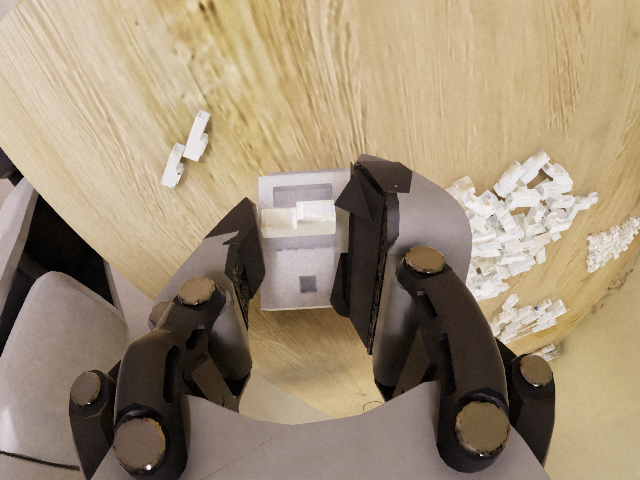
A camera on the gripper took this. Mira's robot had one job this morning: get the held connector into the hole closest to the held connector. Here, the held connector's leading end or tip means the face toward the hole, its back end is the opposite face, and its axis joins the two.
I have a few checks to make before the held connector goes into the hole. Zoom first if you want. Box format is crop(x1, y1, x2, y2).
crop(230, 170, 380, 320)
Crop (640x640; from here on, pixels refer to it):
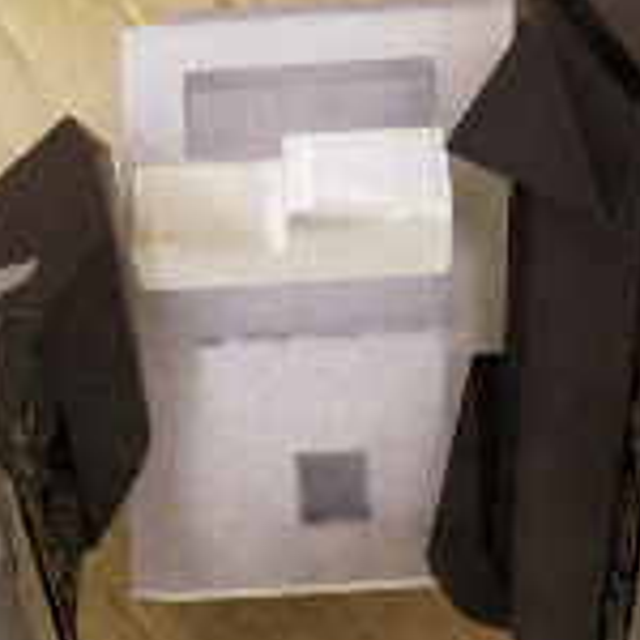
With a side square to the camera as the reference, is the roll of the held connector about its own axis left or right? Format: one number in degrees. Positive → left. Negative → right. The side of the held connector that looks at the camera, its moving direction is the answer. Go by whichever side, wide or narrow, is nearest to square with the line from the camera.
3.8
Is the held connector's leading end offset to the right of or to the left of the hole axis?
left
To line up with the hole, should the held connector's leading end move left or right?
right
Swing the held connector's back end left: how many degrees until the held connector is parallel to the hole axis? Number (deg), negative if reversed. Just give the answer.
-1.1
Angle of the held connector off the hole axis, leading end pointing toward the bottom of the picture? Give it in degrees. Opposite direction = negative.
16.9
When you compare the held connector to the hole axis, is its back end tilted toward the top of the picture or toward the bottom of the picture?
up
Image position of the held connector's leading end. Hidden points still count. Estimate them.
(294, 239)
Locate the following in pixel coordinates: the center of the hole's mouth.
(320, 289)
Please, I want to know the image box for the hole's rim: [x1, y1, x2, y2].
[187, 234, 456, 345]
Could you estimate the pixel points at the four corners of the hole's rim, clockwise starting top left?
(187, 250), (448, 234), (456, 328), (190, 345)
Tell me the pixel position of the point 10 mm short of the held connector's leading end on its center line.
(286, 170)
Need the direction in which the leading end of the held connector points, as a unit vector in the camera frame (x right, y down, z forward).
[0.01, 0.51, 0.86]
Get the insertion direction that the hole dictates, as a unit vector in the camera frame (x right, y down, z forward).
[-0.01, 0.24, 0.97]
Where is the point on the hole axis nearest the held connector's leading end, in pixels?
(311, 227)
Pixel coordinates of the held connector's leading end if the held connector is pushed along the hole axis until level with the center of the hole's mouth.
(305, 300)
